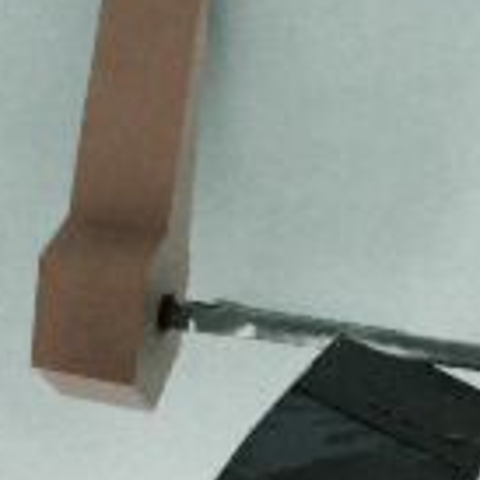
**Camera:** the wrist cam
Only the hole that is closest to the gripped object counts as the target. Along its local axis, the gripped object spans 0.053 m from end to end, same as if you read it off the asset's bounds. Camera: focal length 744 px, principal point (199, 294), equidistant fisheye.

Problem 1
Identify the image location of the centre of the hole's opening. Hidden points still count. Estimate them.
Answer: (165, 314)
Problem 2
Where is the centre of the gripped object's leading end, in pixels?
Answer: (168, 312)
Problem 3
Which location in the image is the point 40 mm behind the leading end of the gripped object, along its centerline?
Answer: (432, 351)
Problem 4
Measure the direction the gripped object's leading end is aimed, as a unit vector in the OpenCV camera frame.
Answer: [-0.97, -0.14, 0.18]
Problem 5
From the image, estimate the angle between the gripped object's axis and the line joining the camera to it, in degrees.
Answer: 77°
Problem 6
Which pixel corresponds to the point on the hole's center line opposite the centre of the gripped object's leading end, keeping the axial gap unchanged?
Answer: (172, 315)
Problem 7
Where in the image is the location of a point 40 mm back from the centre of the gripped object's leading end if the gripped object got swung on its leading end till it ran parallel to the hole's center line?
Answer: (432, 354)
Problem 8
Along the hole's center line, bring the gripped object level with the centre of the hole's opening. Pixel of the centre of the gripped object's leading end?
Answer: (161, 311)
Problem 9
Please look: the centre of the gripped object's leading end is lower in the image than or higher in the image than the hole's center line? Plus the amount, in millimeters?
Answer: higher, 0.3 mm
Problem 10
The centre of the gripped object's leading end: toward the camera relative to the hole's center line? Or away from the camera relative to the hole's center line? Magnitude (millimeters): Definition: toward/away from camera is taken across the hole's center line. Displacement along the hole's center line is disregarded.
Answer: Can't tell exactly from this view: probably between 11.0 mm toward and 1.0 mm toward. I'd look again from closer, or from another side.
